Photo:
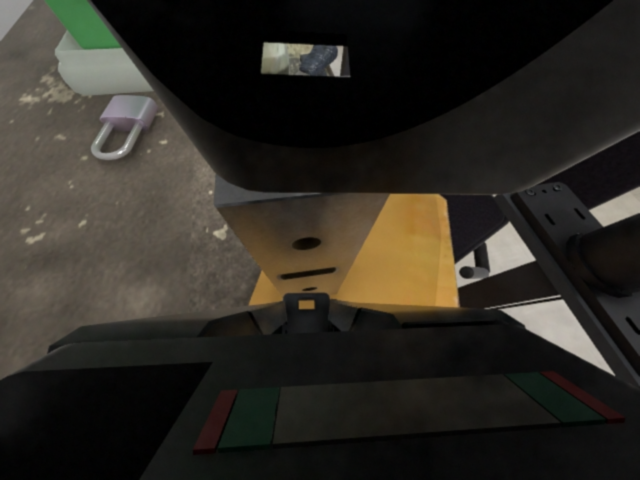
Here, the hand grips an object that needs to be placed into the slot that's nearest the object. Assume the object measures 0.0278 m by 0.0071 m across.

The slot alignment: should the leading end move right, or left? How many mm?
right, 3 mm
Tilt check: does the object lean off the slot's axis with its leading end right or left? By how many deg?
right, 6.1 degrees
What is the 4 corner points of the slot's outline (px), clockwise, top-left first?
(278, 274), (337, 266), (335, 272), (281, 280)
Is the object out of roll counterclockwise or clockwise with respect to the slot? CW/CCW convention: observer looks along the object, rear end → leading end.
clockwise
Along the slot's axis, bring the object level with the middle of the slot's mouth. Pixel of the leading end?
(303, 270)
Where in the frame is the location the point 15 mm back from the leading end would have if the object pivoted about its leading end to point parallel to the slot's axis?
(310, 323)
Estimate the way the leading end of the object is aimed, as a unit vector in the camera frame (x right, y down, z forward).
[-0.04, -0.92, 0.38]
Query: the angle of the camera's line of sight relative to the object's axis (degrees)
81.3 degrees
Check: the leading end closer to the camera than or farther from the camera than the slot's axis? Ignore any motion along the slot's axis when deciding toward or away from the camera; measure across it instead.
closer
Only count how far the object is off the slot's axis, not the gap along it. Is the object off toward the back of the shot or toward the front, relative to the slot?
Toward the front
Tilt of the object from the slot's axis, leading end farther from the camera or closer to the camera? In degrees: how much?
closer, 2.4 degrees
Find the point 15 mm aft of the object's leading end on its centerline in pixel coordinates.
(307, 323)
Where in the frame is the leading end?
(306, 292)
